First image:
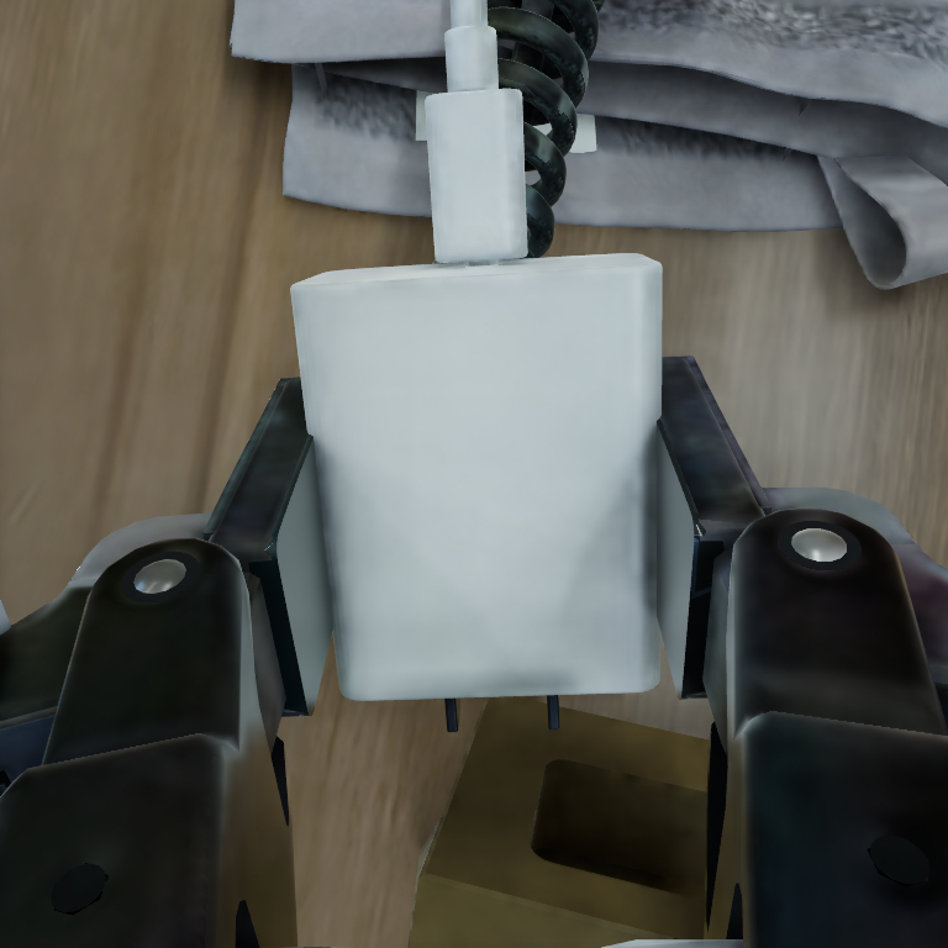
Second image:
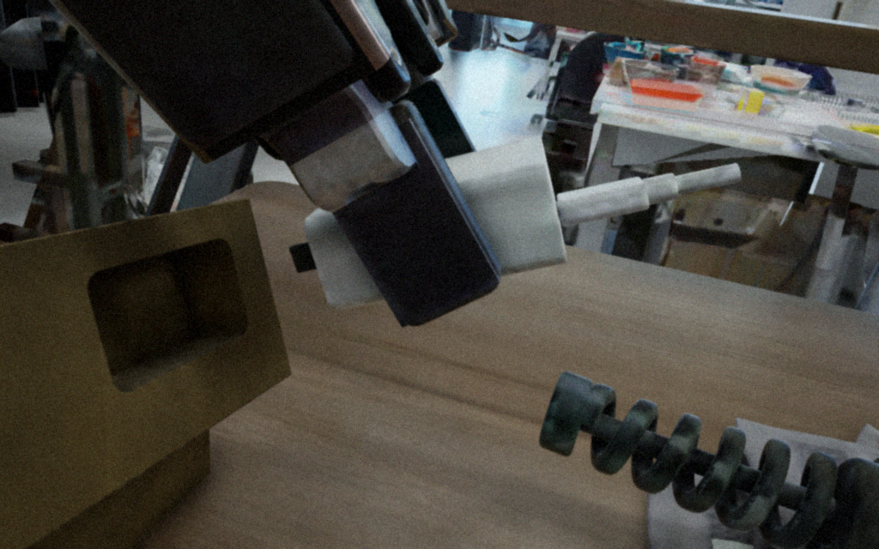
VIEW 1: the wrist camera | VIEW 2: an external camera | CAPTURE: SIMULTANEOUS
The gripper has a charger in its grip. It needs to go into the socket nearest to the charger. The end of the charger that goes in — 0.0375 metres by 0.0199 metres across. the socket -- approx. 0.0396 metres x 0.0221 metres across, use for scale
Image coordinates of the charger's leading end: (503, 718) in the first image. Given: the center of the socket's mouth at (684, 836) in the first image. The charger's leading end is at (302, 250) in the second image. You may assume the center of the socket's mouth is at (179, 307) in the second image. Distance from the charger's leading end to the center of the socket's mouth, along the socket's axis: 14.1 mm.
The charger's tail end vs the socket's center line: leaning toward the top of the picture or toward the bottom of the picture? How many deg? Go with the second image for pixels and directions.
4 degrees up

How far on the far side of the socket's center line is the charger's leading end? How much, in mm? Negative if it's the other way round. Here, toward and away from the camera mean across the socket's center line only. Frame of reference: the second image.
+24.9

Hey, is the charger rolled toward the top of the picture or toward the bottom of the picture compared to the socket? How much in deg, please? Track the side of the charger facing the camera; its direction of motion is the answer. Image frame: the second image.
9 degrees down

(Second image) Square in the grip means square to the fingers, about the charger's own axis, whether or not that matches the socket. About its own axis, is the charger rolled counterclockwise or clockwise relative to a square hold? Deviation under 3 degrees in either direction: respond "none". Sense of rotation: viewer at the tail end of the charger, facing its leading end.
none

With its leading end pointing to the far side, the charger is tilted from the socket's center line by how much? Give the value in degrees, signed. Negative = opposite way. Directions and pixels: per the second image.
-10
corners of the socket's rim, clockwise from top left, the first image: (546, 754), (824, 819), (858, 940), (525, 855)
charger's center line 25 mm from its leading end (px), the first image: (492, 535)
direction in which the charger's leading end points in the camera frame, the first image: [0.06, 0.95, 0.29]
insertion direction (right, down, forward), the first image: [-0.13, 0.95, 0.29]
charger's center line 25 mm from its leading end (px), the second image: (409, 225)
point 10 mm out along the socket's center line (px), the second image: (220, 301)
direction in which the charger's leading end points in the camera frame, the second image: [-0.96, 0.21, 0.19]
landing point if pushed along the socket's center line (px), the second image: (250, 259)
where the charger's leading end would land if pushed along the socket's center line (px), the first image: (488, 810)

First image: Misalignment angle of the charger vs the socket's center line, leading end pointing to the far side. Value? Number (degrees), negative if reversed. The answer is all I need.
+3

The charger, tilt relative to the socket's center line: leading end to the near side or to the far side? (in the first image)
far side
